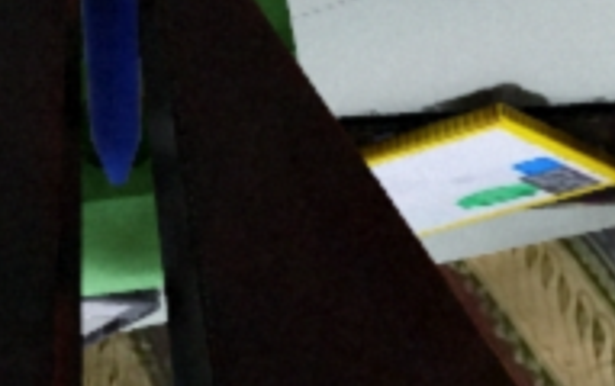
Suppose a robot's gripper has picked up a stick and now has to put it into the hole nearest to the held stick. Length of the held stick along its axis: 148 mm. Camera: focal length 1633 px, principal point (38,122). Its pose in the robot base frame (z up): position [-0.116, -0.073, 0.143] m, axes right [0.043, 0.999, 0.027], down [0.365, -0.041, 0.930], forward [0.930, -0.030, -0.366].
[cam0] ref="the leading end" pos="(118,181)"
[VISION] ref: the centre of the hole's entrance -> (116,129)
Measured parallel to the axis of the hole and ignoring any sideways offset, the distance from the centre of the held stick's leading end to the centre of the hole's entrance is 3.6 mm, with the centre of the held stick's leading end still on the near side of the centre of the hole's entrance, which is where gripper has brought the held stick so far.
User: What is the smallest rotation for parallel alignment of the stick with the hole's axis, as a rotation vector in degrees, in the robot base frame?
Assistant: [0, 8, -1]

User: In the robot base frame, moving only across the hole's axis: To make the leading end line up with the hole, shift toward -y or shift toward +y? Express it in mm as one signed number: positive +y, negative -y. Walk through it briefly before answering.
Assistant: Move to the right ≈ -0.3 mm, along [0.00, 1.00, 0.05]
Move away from the viewer ≈ 8.4 mm, along [0.00, 0.05, -1.00]
y: -0.3 × 1.0 + 8.4 × 0.05 = 0.1 mm
So: +0.1

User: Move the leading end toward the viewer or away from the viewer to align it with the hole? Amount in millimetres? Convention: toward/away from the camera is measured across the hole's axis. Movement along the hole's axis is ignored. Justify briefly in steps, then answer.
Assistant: Leading end at (118,181), hole at (116,129)
Gap along the axis ≈ 3.6 mm
Pushed straight in, it lands at (118,190)
Its miss has a component of 61.3 px toward the viewer
Scale that way ≈ 7.28 px/mm
Offset = 61.3 / 7.28 = 8.4 mm
So: 8.4 mm away

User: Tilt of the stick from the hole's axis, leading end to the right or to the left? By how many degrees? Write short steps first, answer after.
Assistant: Leading end at (118,181)
30 mm back along its center line: (113,56)
If it were straight, that would be at (118,89)
The difference has a component of 5.9 px to the left
At about 9.16 px/mm, that's 5.9 / 9.16 = 0.6 mm
Its tail end leans asin(0.6 / 30) = 1° that way, so its leading end points to the right
So: 1° right

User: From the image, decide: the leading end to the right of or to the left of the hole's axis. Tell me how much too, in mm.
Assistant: 0.3 mm right

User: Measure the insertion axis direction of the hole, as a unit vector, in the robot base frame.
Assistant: [1.00, 0.00, 0.00]

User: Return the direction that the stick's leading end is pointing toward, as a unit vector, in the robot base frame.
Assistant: [0.99, 0.01, 0.14]

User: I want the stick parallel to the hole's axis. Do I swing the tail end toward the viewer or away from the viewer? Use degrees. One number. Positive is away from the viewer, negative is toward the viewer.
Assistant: -8

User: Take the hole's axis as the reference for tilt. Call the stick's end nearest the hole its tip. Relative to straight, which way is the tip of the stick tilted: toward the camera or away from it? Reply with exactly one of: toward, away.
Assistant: toward

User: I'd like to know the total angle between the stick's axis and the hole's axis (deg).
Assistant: 8
